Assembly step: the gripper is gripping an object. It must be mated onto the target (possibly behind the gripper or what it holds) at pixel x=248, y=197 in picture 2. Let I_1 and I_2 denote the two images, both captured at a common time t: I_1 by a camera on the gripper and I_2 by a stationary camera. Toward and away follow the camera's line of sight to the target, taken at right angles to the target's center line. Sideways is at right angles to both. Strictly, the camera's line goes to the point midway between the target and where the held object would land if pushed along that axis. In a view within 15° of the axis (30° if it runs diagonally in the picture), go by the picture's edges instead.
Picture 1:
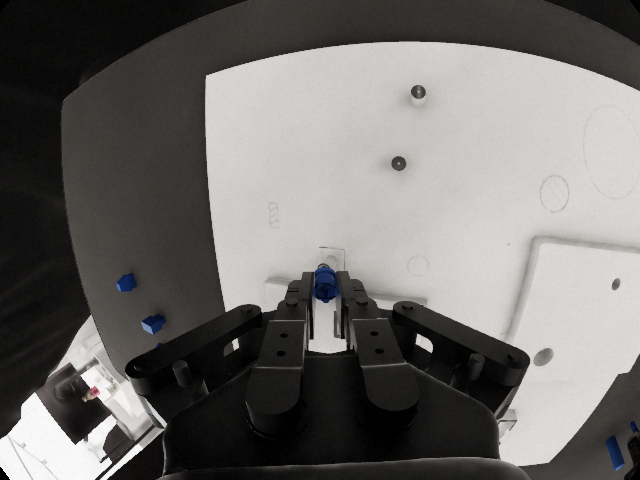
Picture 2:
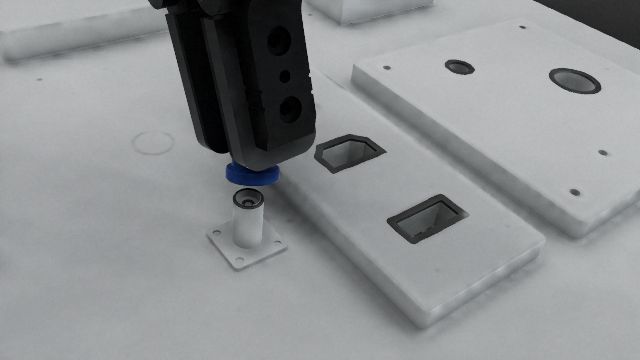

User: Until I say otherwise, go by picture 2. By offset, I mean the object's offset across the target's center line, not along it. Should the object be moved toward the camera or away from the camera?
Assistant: toward the camera

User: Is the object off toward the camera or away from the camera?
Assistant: away from the camera

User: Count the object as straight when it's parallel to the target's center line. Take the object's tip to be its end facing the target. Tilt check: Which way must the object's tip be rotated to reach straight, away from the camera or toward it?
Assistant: The tip must be rotated 23° away from the camera.

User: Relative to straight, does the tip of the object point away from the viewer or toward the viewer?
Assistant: toward

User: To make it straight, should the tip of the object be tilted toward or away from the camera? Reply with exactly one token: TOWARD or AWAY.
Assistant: AWAY

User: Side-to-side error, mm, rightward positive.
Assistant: 0.9 mm

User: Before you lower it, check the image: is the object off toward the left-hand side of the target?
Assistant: No

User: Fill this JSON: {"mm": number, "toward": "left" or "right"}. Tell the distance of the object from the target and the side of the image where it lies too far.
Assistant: {"mm": 0.9, "toward": "right"}
